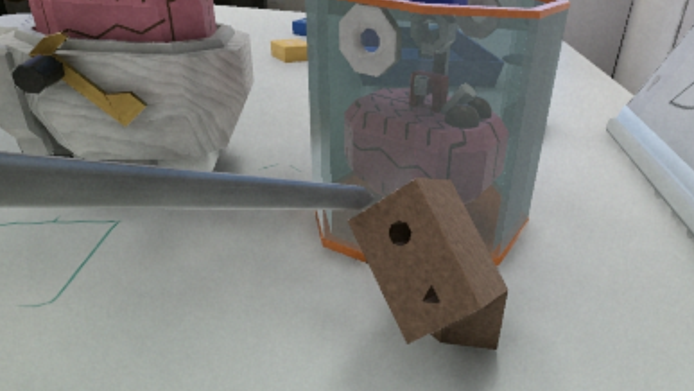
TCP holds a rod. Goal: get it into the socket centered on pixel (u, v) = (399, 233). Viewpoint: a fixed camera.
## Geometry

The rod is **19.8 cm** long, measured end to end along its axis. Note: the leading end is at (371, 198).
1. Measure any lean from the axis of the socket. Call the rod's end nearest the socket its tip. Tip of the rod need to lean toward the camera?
Yes
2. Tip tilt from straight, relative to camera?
1.6° away from the camera.
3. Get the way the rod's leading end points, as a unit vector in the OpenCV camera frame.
[0.34, 0.00, 0.94]
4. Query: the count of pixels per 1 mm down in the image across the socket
3.5
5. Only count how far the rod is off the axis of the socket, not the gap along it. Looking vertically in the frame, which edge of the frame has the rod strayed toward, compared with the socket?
The top edge
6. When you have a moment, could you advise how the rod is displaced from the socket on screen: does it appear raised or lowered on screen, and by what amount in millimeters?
Raised, 10.4 mm
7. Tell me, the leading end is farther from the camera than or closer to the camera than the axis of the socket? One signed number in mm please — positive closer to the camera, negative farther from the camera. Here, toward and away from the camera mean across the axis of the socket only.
-3.4
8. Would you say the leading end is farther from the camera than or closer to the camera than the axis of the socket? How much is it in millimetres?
3.4 mm farther
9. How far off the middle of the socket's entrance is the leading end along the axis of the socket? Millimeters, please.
8.6 mm
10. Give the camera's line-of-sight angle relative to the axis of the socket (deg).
26.8
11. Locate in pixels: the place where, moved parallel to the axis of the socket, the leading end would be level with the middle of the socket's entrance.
(386, 198)
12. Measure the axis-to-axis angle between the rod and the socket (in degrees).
2.5
